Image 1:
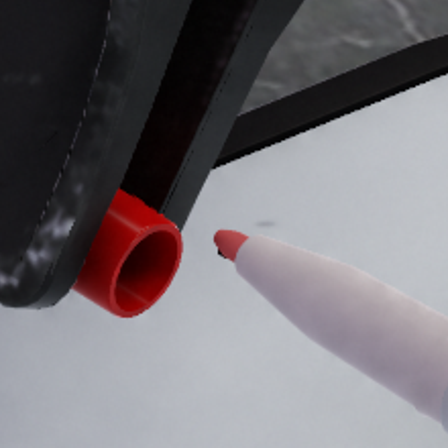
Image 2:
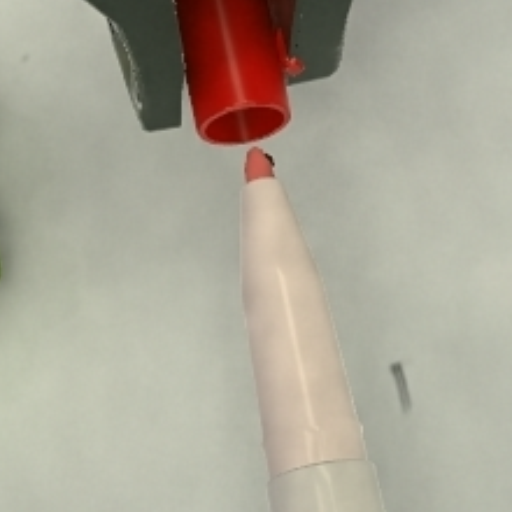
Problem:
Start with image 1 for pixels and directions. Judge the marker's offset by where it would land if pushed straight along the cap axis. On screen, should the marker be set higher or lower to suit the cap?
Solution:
lower
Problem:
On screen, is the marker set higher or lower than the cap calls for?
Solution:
higher
